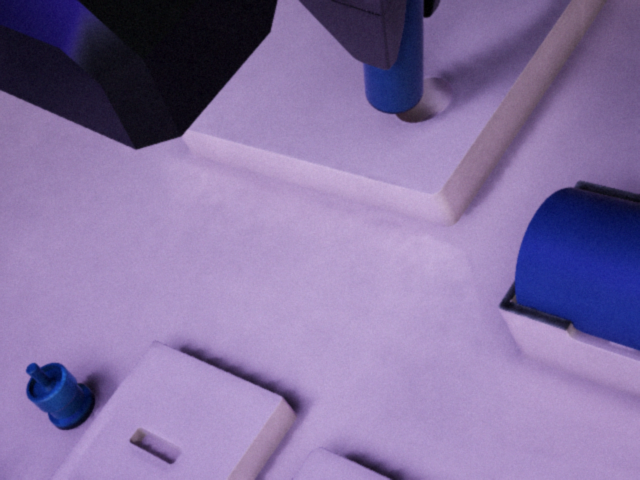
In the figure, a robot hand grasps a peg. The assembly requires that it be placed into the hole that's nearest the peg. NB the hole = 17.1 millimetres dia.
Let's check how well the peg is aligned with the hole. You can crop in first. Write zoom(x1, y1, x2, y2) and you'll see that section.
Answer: zoom(330, 60, 490, 220)
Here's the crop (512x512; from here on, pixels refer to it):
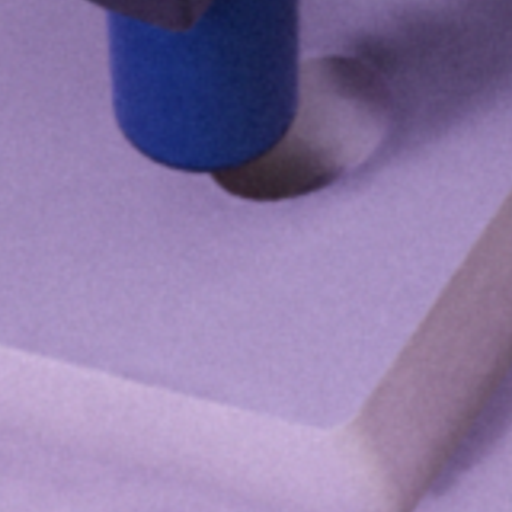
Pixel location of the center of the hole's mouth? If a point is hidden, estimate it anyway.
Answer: (298, 126)
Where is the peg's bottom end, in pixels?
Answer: (205, 98)
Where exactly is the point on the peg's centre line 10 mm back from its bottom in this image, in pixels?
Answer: (202, 28)
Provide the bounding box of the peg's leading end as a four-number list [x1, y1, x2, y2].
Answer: [112, 22, 299, 176]
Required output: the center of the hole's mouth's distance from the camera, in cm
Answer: 34.2 cm
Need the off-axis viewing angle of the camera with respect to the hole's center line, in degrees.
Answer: 50 degrees
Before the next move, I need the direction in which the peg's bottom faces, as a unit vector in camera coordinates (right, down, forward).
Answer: [0.08, 0.47, 0.88]
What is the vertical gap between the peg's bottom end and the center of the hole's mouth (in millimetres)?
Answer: 11.7 mm
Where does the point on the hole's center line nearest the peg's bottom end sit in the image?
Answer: (252, 32)
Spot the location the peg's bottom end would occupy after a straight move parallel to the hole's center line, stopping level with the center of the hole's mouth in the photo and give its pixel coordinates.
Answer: (252, 191)
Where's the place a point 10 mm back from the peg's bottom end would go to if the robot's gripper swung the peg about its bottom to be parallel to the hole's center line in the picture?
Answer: (163, 15)
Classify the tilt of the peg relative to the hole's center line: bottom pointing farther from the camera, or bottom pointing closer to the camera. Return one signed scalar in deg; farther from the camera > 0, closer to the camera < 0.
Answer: 18
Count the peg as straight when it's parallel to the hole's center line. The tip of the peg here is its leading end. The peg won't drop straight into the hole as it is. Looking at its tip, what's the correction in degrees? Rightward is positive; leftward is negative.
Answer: +14°
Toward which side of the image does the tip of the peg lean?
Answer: Left
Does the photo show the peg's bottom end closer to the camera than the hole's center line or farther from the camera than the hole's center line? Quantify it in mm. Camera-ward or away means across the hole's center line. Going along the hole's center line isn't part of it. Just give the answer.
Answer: closer, 5.1 mm
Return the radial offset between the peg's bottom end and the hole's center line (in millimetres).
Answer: 7.9 mm
